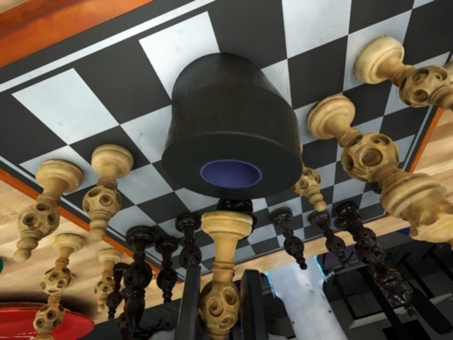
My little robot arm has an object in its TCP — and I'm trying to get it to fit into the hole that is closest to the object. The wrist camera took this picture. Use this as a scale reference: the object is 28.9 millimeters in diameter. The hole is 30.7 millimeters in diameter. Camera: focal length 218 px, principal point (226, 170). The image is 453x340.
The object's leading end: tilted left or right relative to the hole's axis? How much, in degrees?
1° left

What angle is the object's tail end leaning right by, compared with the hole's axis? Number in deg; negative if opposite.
1

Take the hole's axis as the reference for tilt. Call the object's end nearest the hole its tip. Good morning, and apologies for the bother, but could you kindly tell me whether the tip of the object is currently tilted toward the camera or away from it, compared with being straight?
Toward

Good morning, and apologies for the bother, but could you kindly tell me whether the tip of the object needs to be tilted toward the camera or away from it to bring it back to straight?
Away

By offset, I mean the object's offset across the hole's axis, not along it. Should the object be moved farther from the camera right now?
No
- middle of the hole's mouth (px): (230, 175)
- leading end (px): (227, 216)
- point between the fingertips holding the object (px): (222, 273)
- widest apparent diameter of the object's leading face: 51 px
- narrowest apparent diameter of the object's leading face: 12 px
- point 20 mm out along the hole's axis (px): (227, 211)
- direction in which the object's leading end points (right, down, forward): [0.07, -0.90, 0.43]
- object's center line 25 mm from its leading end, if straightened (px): (223, 263)
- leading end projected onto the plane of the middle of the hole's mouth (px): (229, 189)
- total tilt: 3°
